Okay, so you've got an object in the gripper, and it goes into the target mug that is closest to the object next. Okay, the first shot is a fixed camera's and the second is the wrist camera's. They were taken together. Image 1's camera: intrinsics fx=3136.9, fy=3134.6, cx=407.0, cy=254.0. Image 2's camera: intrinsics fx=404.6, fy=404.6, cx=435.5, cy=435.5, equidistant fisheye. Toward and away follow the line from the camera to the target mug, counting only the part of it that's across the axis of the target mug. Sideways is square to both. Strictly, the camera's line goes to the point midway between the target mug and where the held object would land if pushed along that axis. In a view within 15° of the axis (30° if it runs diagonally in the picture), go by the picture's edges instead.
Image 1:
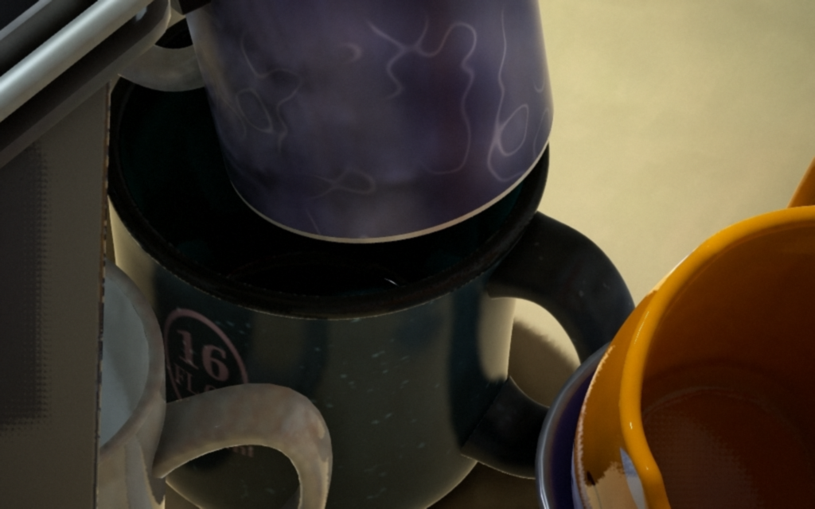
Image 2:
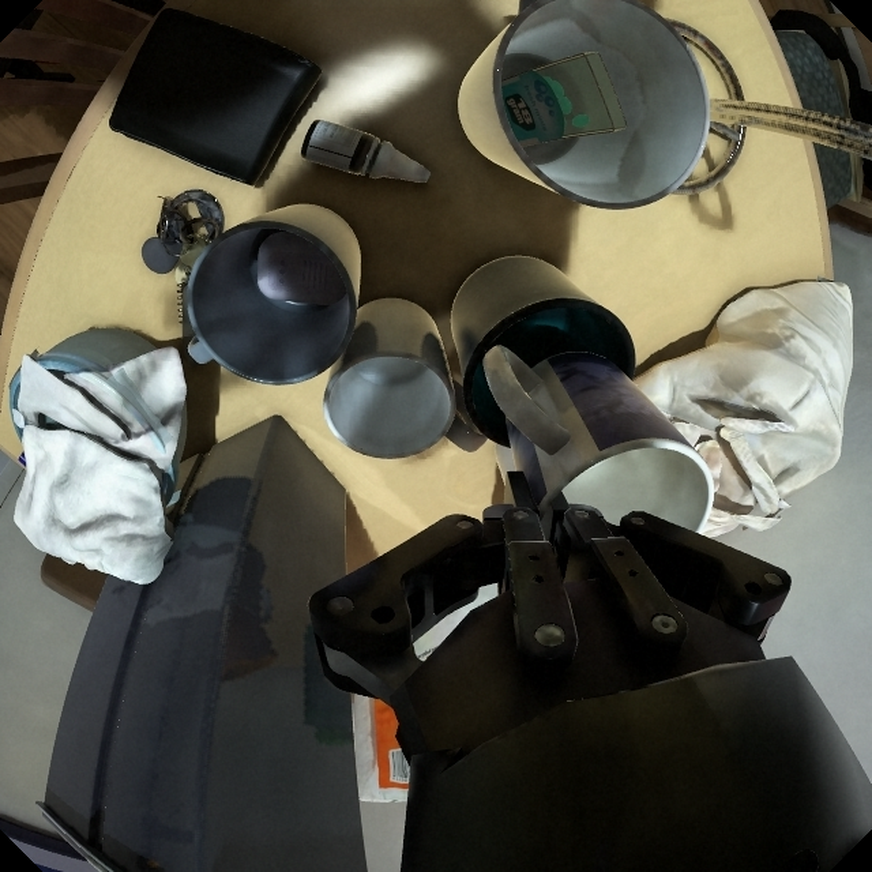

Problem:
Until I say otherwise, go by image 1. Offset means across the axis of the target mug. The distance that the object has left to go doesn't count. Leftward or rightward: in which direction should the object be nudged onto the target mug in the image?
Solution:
Leftward

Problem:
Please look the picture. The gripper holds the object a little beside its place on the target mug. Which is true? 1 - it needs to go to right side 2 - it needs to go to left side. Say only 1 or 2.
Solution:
2

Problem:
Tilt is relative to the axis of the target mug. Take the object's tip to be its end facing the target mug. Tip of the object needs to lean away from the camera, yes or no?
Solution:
Yes

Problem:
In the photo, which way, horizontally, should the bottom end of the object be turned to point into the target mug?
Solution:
Left

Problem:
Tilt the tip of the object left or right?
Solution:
Left

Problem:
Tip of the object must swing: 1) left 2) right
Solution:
1

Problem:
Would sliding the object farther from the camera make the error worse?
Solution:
No

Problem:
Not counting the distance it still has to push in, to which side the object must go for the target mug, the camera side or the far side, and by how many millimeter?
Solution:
To the far side, 7 mm.
